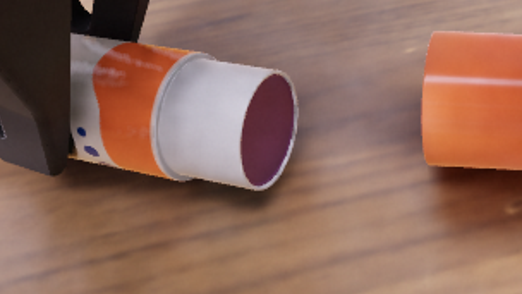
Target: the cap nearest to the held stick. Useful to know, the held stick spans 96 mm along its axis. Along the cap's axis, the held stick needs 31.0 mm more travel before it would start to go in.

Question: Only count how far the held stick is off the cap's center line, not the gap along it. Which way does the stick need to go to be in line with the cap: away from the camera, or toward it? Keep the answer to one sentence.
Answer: It needs to go away from the camera.
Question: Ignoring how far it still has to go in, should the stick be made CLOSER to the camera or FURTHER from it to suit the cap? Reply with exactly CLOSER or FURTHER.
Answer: FURTHER
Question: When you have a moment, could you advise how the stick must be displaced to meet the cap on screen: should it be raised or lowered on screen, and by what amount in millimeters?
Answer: Raised, 8.3 mm
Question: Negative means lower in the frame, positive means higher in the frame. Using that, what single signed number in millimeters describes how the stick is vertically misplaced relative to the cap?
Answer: -8.3 mm
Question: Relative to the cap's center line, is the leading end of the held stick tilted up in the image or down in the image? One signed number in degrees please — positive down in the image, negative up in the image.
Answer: +5.9
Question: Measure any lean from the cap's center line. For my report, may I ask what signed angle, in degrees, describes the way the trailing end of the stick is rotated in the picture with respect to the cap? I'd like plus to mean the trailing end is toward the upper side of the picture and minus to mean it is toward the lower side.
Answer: +5.9°
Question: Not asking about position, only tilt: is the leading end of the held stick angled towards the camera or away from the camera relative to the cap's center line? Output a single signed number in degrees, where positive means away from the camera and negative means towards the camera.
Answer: -6.0
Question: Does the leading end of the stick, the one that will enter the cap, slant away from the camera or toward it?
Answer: toward
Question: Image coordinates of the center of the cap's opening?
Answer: (432, 98)
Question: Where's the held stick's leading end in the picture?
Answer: (271, 130)
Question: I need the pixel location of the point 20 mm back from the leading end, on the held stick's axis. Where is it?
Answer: (185, 115)
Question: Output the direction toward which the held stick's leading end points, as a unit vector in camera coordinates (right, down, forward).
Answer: [0.94, 0.15, -0.30]
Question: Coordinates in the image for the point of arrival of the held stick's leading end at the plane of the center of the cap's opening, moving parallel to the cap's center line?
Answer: (424, 139)
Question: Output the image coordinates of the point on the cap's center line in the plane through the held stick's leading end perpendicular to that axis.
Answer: (287, 91)
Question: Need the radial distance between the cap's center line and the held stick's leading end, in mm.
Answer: 11.8
